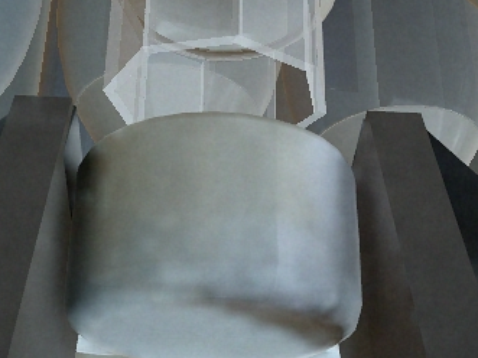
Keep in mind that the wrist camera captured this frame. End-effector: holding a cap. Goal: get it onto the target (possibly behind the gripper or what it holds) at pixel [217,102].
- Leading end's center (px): (216, 185)
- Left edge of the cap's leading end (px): (78, 182)
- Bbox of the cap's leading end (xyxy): [77, 109, 354, 238]
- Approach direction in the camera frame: [0.01, -0.92, 0.40]
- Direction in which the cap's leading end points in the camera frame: [0.01, -0.90, 0.44]
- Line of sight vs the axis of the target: 59°
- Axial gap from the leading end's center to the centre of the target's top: 9.7 mm
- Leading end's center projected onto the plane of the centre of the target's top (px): (218, 114)
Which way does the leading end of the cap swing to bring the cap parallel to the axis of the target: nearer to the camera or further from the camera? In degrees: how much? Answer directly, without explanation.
3° nearer
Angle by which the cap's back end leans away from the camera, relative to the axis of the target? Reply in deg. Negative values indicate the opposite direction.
-3
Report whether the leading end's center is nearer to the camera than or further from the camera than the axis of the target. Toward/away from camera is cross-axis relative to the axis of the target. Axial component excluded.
Further
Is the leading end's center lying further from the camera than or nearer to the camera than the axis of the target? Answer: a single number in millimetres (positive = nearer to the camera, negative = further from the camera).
-2.8
